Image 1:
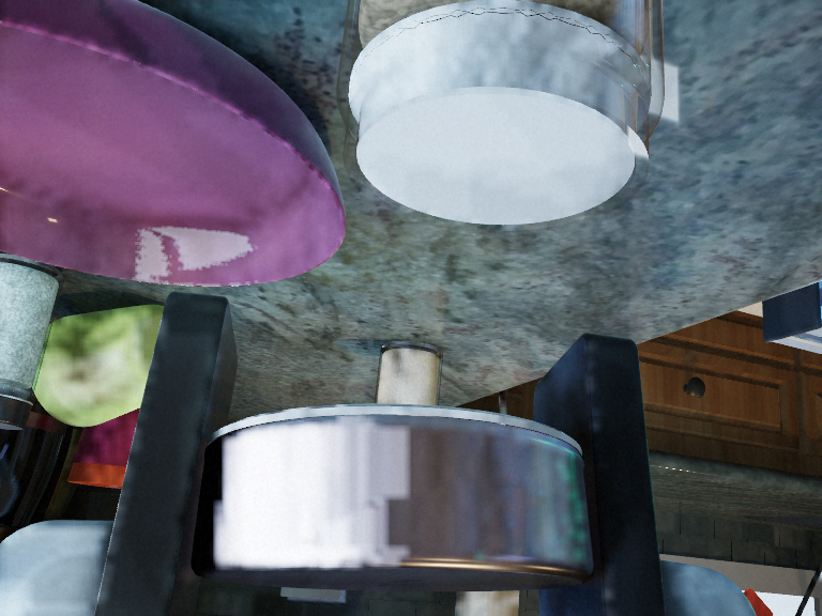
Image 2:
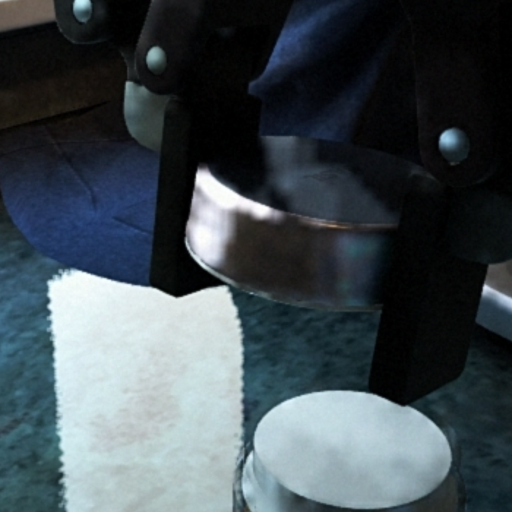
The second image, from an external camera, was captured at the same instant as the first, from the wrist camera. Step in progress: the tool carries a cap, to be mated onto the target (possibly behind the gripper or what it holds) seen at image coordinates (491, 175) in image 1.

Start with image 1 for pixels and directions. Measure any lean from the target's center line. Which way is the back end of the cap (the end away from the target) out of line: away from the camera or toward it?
Toward it
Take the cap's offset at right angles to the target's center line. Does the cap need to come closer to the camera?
Yes.
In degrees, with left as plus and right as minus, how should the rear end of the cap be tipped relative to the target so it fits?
+5°
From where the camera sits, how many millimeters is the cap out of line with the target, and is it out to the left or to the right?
9.2 mm, to the left
